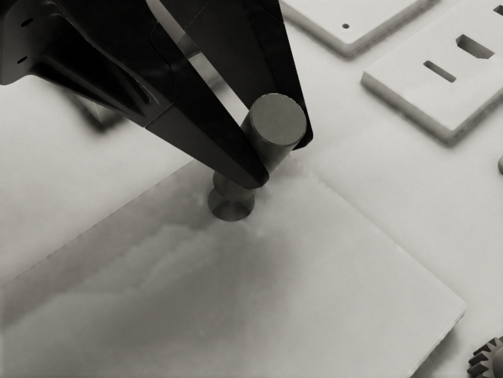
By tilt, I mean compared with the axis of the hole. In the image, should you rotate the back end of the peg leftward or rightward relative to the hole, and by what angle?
Leftward, 14°
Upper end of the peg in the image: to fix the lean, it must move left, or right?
left
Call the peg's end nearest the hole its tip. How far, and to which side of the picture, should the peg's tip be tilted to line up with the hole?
14° to the right
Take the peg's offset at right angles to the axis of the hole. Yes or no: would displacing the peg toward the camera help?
Yes
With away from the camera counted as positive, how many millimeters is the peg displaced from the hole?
5.7 mm
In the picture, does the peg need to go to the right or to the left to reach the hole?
It needs to go to the left.
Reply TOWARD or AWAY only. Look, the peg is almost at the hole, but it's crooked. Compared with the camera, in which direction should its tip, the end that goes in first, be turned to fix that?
TOWARD
